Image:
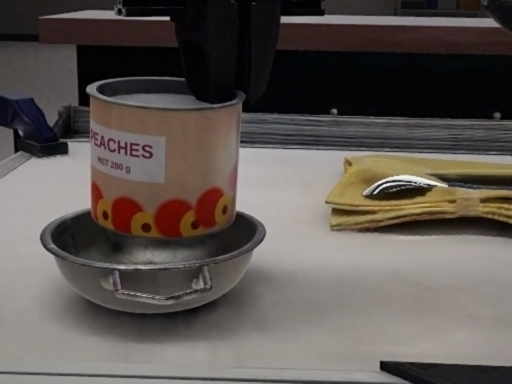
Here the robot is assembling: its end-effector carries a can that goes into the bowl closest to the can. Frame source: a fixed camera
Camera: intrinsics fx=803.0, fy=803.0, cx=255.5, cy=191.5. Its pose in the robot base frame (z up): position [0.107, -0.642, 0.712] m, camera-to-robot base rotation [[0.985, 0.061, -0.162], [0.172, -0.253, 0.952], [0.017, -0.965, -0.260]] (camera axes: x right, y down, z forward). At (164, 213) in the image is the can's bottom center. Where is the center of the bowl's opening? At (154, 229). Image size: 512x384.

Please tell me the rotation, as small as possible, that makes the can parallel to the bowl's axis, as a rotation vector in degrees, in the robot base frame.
[-3, -3, 0]

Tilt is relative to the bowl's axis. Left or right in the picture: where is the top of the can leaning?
Right

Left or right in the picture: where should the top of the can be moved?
Left

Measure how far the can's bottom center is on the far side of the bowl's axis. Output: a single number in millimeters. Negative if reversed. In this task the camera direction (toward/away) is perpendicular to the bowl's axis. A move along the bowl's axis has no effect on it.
3

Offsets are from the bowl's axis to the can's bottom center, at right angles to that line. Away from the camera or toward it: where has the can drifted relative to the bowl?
Away from it

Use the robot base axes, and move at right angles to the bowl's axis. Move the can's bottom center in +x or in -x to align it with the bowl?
-x

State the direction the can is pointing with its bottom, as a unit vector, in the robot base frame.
[-0.05, 0.05, -1.00]

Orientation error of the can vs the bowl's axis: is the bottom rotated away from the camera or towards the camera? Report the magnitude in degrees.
3.7° away

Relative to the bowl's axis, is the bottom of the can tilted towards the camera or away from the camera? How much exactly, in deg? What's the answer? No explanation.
3.7° away

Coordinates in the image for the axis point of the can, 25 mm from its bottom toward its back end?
(165, 159)

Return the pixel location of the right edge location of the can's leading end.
(235, 214)

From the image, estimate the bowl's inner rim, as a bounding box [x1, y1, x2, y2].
[50, 201, 254, 264]

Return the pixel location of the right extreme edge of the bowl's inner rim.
(257, 227)

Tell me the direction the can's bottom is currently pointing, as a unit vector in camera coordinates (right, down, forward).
[-0.06, 0.95, 0.32]

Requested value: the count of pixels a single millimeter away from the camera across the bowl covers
0.7

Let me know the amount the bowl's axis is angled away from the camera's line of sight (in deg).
72.3

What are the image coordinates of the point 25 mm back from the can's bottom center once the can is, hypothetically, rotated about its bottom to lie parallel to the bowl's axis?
(163, 158)

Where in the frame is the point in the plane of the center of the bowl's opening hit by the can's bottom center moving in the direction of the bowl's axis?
(164, 227)
